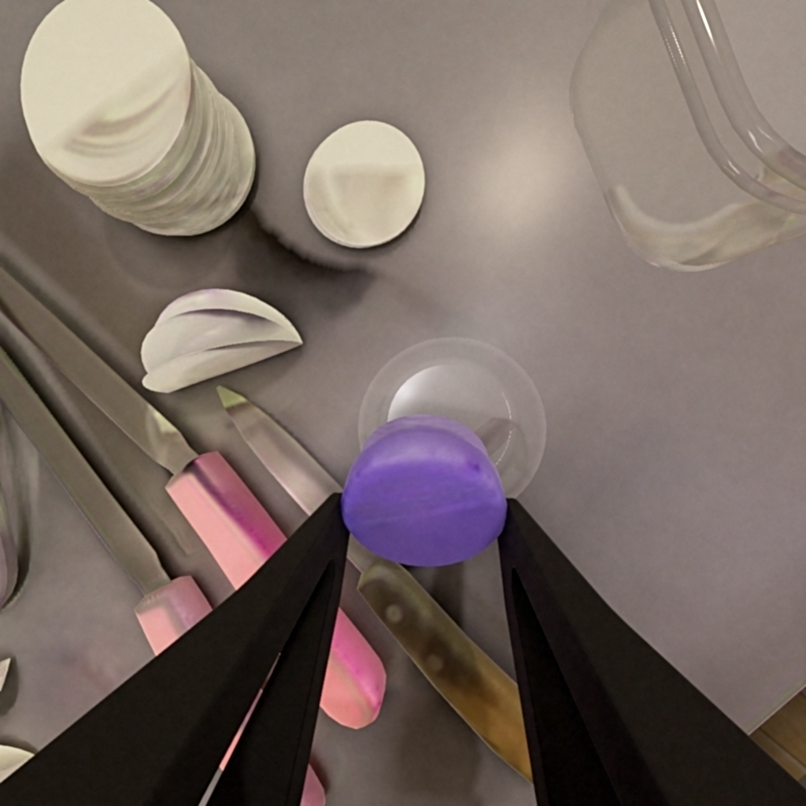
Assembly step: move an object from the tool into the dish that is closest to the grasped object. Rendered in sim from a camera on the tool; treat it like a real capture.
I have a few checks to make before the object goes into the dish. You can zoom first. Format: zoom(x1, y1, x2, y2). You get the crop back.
zoom(240, 240, 680, 680)
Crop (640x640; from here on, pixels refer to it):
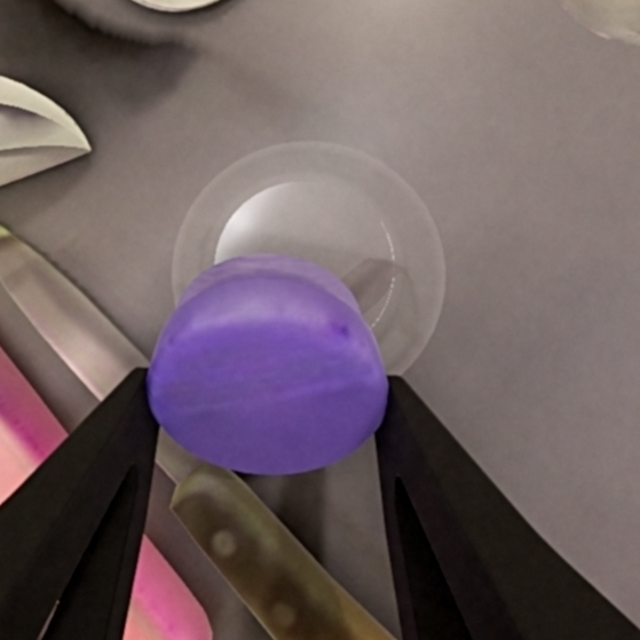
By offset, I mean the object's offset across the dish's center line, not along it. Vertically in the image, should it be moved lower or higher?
Higher
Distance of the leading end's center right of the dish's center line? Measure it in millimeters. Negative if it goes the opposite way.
-8.2
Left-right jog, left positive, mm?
-8.2 mm
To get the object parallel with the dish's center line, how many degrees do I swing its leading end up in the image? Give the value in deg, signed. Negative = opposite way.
-27
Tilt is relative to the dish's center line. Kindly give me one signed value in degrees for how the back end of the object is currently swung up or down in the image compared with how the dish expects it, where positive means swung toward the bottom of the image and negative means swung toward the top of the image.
+27°
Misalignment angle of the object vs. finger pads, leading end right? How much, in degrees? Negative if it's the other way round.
0
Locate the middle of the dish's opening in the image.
(305, 278)
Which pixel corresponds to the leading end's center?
(266, 330)
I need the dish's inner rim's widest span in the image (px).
257 px
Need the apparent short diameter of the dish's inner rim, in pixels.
250 px
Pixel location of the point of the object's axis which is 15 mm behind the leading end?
(265, 390)
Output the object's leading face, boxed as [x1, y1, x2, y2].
[174, 253, 361, 393]
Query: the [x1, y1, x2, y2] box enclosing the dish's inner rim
[180, 150, 435, 401]
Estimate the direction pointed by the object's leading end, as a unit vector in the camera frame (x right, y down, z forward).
[0.08, -0.51, 0.86]
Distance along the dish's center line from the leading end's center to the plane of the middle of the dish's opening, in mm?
Unclear from nearly end-on: roughly 8 to 20 mm. A look from the side would settle it.
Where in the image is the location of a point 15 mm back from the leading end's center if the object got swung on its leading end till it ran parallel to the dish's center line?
(264, 354)
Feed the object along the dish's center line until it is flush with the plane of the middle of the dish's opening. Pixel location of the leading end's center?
(267, 317)
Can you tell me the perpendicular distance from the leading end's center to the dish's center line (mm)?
12.3 mm
